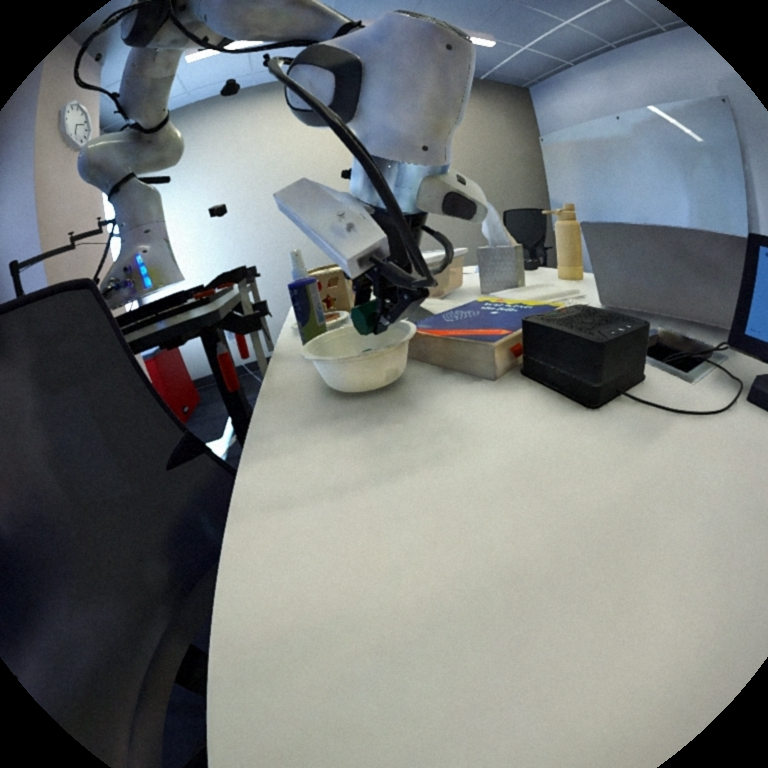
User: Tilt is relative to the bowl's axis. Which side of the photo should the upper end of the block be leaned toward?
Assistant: The right.
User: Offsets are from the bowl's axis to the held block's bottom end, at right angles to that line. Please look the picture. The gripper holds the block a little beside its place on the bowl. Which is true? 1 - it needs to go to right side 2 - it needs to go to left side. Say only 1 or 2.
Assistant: 2
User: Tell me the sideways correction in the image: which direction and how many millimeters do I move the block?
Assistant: Left, 24.6 mm
